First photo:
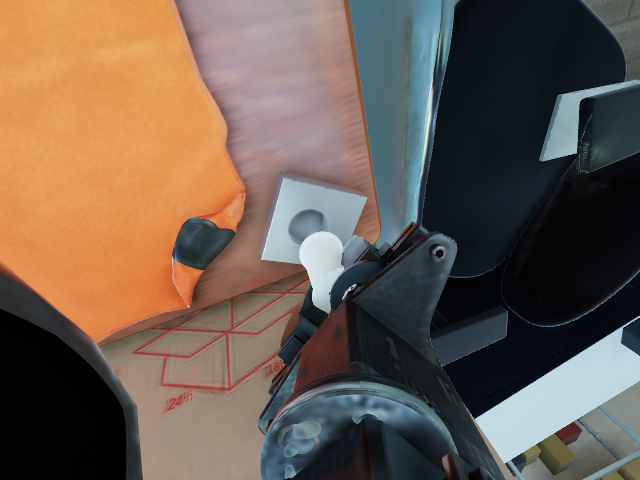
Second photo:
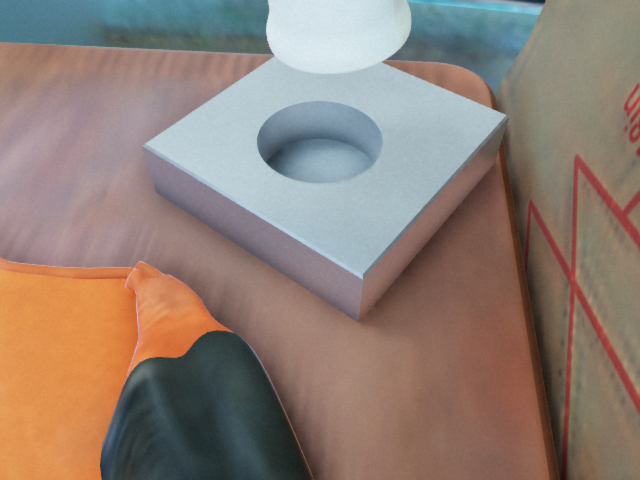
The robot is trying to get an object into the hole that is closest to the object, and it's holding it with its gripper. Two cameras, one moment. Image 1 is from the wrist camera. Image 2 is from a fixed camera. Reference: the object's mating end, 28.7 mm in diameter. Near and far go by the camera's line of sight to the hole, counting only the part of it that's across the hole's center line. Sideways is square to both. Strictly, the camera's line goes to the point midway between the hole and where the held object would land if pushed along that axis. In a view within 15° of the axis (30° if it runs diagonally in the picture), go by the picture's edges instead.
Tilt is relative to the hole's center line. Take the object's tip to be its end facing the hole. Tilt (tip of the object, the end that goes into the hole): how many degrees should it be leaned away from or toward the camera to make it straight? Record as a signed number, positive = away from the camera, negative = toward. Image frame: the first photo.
-7°
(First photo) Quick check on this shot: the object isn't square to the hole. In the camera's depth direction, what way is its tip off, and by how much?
Away from the camera, 7°
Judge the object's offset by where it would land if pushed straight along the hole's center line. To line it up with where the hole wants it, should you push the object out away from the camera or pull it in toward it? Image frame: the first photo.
Pull in
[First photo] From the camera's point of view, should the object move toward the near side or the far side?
Toward the near side.
